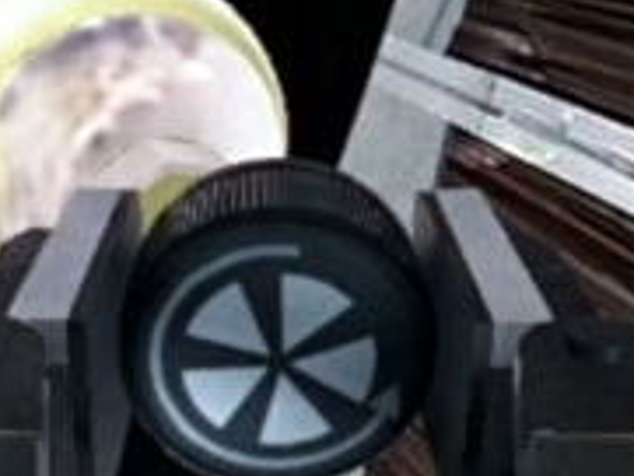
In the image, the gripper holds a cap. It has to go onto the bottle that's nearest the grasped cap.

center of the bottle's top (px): [185, 252]
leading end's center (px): [276, 294]
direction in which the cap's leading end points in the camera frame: [0.00, -0.21, 0.98]
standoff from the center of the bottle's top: 2.88 cm
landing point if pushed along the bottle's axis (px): [203, 213]
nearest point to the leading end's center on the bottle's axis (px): [254, 340]
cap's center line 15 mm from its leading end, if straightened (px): [328, 350]
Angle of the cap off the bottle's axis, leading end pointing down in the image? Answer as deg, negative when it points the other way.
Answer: -1
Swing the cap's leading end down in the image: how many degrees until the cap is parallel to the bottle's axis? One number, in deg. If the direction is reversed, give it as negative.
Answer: +1
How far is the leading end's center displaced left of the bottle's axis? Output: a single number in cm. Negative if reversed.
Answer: -0.26
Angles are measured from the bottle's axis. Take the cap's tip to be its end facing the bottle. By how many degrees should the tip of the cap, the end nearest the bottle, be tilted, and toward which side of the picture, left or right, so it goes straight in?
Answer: 19° to the left
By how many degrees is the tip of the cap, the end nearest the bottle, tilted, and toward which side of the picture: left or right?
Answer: 19° to the right
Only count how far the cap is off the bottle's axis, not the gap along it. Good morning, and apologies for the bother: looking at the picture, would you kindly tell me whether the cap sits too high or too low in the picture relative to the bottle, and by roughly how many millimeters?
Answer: Too high, by 5.2 mm
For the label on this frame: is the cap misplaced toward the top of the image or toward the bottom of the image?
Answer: Top
